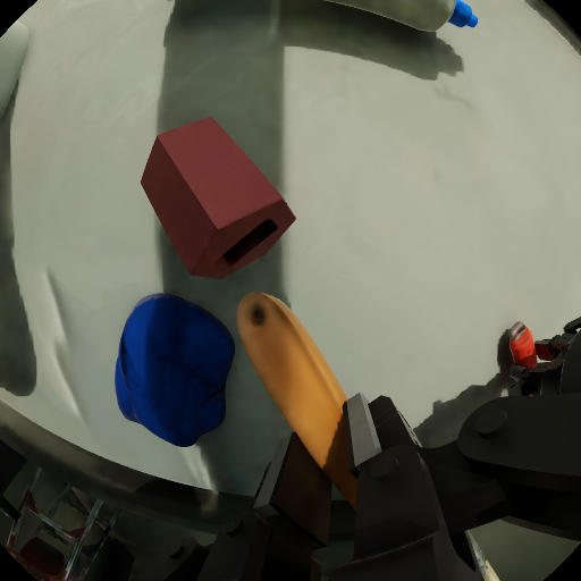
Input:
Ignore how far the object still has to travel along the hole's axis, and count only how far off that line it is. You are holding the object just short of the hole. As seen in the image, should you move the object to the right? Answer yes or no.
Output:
Yes
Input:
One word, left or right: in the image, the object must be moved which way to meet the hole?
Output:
right
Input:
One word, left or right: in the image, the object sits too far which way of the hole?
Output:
left
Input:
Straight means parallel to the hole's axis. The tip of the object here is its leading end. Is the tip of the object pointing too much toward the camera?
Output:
No
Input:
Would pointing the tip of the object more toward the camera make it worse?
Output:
No
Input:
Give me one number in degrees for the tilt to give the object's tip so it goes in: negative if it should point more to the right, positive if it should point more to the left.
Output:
+3.1°
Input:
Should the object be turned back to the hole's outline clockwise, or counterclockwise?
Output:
clockwise
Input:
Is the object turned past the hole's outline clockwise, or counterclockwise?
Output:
counterclockwise
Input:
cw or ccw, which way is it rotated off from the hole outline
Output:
ccw
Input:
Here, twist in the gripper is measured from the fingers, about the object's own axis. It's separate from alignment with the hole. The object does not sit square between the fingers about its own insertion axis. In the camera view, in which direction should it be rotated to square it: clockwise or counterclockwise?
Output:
Clockwise
